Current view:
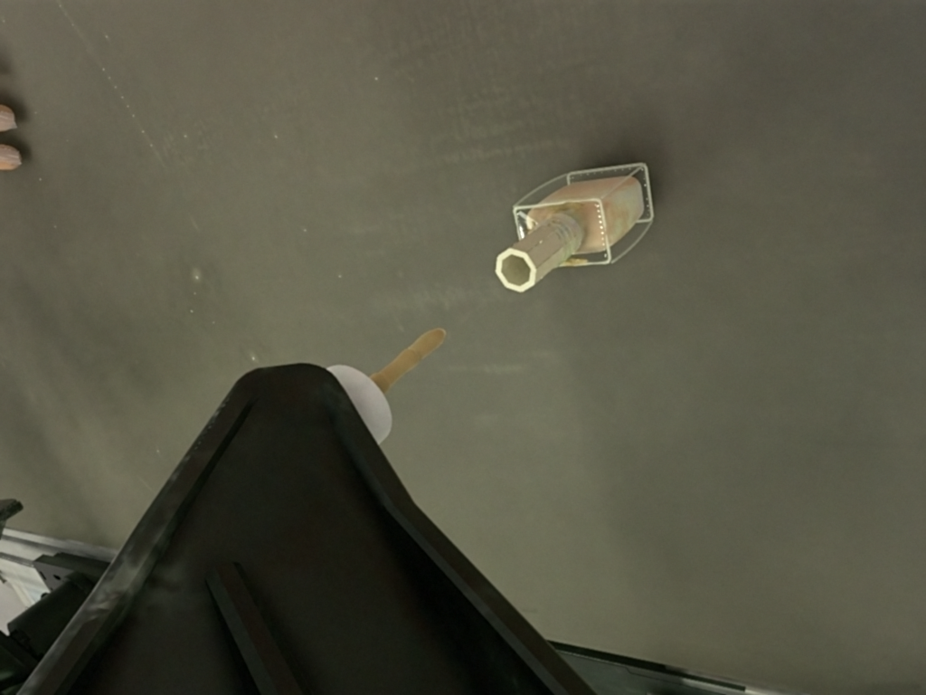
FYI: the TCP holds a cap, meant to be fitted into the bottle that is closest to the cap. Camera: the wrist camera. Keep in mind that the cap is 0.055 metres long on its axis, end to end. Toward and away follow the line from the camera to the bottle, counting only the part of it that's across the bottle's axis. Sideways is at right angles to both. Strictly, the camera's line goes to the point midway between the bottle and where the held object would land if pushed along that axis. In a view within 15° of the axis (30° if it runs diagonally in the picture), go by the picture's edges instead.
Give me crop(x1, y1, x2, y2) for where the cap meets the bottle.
crop(330, 70, 680, 420)
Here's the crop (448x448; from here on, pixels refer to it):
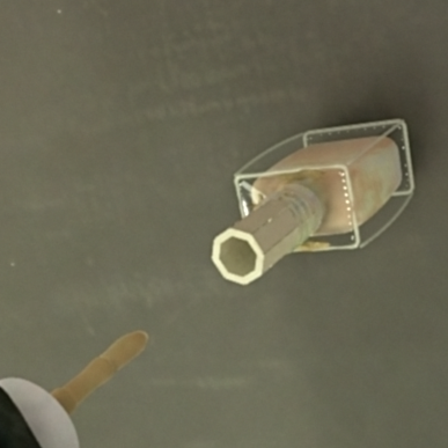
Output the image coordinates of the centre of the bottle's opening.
[237, 256]
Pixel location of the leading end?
[141, 335]
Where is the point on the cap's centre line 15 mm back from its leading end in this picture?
[85, 383]
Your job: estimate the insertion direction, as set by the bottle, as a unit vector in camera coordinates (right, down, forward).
[0.51, -0.44, 0.73]
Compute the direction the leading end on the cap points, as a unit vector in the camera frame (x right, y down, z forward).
[0.50, -0.46, 0.74]
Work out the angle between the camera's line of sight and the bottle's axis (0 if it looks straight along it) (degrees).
35
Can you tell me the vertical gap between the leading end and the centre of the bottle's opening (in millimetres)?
38.9
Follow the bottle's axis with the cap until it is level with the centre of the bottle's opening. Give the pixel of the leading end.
[254, 245]
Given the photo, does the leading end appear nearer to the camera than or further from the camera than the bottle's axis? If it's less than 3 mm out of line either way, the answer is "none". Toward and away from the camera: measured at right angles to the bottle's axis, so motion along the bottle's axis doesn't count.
nearer
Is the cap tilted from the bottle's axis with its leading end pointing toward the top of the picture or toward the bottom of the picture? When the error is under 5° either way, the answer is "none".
none
